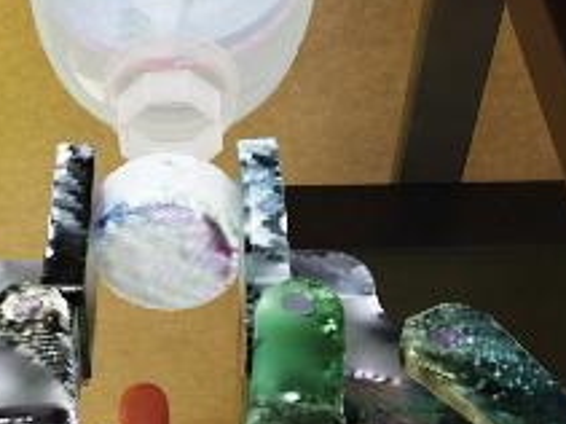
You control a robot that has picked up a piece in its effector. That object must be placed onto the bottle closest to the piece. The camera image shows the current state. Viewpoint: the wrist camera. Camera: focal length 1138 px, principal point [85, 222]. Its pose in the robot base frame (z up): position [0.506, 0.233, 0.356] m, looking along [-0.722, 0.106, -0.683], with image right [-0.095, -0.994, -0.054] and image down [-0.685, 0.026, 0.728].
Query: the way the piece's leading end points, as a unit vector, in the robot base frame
[-0.17, 0.00, -0.99]

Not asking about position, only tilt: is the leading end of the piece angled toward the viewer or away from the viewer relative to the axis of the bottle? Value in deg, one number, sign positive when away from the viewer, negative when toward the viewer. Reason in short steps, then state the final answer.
Leading end at [168, 216]
10 mm back along its center line: [167, 252]
If it were straight, that would be at [168, 259]
The difference has a component of 6.6 px toward the viewer
At about 3.95 px/mm, that's 6.6 / 3.95 = 1.7 mm
Its back end leans asin(1.7 / 10) = 10° that way, so its leading end points away from the viewer
=> 10

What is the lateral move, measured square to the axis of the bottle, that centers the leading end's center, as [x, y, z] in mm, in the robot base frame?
[-6.0, 0.1, 0.0]

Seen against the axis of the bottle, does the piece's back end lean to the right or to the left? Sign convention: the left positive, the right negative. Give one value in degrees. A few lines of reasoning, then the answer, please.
Leading end at [168, 216]
10 mm back along its center line: [167, 252]
If it were straight, that would be at [168, 259]
The difference has a component of 0.6 px to the left
At about 5.97 px/mm, that's 0.6 / 5.97 = 0.1 mm
Its back end leans asin(0.1 / 10) = 1° that way, so its leading end points to the right
=> 1

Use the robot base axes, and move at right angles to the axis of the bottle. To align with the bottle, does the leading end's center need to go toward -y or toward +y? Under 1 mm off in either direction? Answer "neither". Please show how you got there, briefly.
Move to the right ≈ 0.2 mm, along [-0.04, -1.00, 0.00]
Move away from the viewer ≈ 6.0 mm, along [-1.00, 0.04, 0.00]
y: 0.2 × -1.0 + 6.0 × 0.04 = 0.0 mm
=> neither

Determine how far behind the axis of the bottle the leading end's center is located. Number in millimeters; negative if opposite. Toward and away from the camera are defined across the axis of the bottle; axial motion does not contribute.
-6.0

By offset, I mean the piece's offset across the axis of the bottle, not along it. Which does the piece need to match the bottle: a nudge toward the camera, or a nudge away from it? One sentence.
It needs a nudge away from the camera.

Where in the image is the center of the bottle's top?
[170, 136]

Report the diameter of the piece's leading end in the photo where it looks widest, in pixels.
154 px

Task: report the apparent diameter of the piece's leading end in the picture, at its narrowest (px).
122 px

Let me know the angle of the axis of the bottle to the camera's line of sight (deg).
42°

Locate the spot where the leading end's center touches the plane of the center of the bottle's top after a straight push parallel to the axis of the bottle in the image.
[169, 112]
